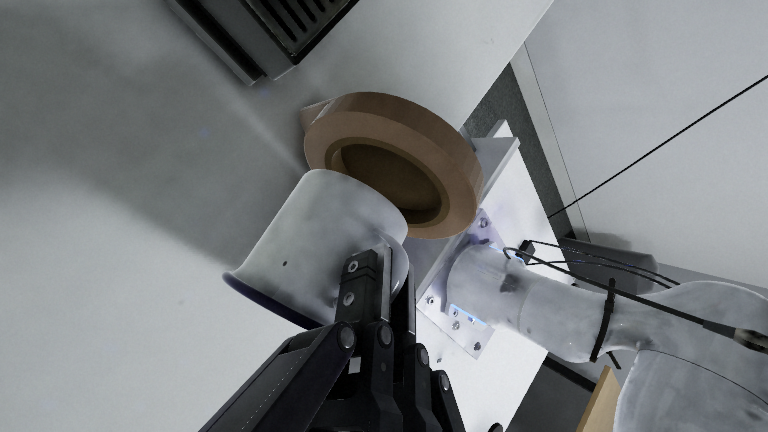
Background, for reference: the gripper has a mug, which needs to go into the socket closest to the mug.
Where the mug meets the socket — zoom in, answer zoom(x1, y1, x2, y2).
zoom(200, 50, 490, 340)
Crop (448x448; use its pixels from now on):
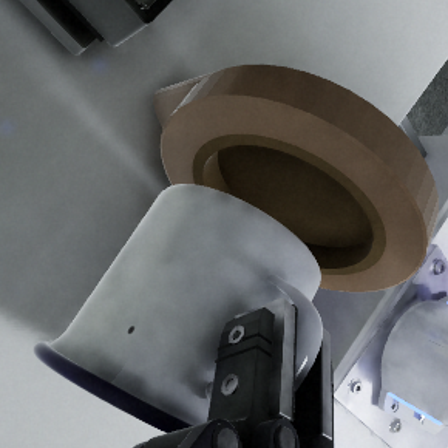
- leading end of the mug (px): (244, 235)
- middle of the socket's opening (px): (284, 215)
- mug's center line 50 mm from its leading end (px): (187, 334)
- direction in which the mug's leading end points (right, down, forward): [0.44, -0.83, 0.33]
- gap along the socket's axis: 15.0 mm
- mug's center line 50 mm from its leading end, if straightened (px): (188, 332)
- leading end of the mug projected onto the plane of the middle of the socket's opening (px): (258, 211)
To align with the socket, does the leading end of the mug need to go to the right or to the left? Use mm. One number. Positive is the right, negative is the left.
11.4
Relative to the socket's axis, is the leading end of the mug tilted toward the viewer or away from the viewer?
toward
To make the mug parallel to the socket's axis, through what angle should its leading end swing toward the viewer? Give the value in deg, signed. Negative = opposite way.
-7
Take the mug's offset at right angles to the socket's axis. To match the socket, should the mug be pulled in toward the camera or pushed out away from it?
Pulled in
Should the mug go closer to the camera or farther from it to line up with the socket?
Closer
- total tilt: 7 deg
